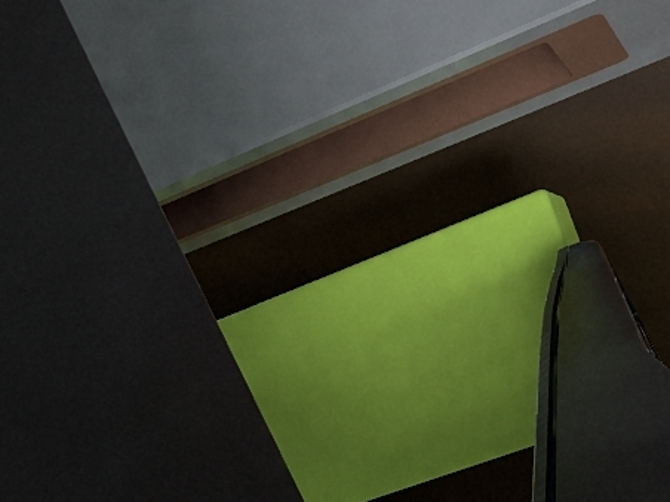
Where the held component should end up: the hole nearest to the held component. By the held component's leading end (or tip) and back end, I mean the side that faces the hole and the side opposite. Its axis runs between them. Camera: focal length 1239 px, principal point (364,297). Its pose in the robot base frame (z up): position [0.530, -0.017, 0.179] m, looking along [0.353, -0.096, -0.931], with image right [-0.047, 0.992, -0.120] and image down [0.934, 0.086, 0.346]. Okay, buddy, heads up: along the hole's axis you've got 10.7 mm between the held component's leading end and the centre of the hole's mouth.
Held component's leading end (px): (346,274)
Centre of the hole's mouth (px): (334,154)
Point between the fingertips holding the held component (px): (363,376)
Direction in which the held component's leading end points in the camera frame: [-0.32, -0.94, 0.12]
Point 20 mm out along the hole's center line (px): (377,314)
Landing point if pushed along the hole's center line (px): (326,196)
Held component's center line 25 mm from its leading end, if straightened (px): (398,467)
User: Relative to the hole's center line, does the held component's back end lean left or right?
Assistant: Right
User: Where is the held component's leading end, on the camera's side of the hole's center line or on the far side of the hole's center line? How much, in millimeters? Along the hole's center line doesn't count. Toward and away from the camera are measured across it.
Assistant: Far side, 13.1 mm
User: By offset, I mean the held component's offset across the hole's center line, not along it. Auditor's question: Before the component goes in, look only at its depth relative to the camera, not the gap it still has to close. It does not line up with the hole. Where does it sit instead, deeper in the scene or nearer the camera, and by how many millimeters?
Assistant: Deeper in the scene, 13.1 mm
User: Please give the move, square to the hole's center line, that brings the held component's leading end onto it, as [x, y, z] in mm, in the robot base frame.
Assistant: [-8.2, 2.2, 10.3]
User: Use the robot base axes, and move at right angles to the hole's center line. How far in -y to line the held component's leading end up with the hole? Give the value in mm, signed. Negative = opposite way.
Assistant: -2.2
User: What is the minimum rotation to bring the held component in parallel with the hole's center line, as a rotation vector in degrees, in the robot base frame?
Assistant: [5, -8, -2]
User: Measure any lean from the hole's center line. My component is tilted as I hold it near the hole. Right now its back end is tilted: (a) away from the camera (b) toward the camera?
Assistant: a
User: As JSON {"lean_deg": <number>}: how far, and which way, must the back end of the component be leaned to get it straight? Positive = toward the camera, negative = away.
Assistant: {"lean_deg": 8.0}
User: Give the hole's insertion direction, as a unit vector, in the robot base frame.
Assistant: [-0.77, -0.35, -0.53]
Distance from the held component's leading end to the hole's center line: 13.3 mm
